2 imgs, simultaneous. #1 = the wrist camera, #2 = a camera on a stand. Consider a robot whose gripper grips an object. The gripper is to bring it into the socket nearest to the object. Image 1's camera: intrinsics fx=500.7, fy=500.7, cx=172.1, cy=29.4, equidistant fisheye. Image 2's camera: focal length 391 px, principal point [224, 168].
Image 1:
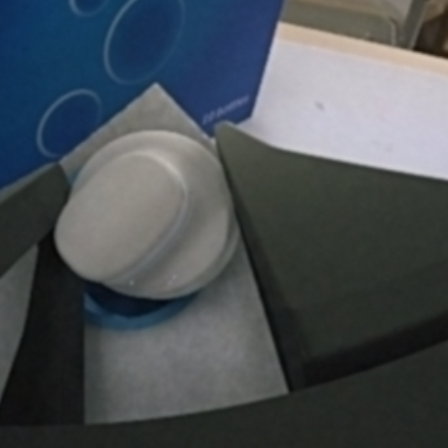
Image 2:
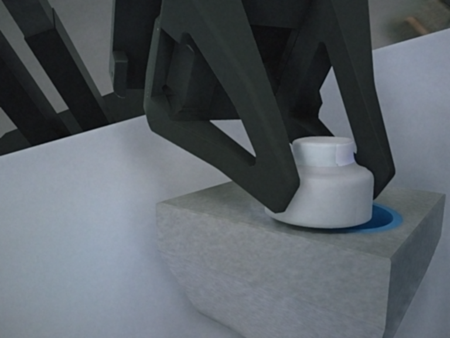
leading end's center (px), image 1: [162, 222]
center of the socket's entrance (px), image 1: [122, 238]
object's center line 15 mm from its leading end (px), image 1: [145, 208]
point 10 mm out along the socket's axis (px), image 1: [108, 230]
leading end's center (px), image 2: [316, 212]
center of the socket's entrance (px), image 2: [336, 211]
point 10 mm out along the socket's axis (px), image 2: [338, 182]
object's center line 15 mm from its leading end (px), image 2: [318, 167]
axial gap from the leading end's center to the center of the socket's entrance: 1 mm
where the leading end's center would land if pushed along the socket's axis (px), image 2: [316, 216]
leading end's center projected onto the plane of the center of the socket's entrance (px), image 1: [163, 223]
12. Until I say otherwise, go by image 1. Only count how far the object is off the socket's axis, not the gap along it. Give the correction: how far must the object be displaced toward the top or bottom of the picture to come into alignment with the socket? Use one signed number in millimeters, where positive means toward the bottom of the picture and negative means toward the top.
+3 mm
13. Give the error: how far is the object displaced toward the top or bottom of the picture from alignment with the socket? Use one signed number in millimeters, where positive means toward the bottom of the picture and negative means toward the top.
-3 mm
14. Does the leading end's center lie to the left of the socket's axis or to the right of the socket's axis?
right
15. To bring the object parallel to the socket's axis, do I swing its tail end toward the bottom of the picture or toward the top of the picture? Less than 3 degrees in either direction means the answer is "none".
none
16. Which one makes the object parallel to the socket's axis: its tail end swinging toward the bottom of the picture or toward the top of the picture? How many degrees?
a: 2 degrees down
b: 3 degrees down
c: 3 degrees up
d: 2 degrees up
d
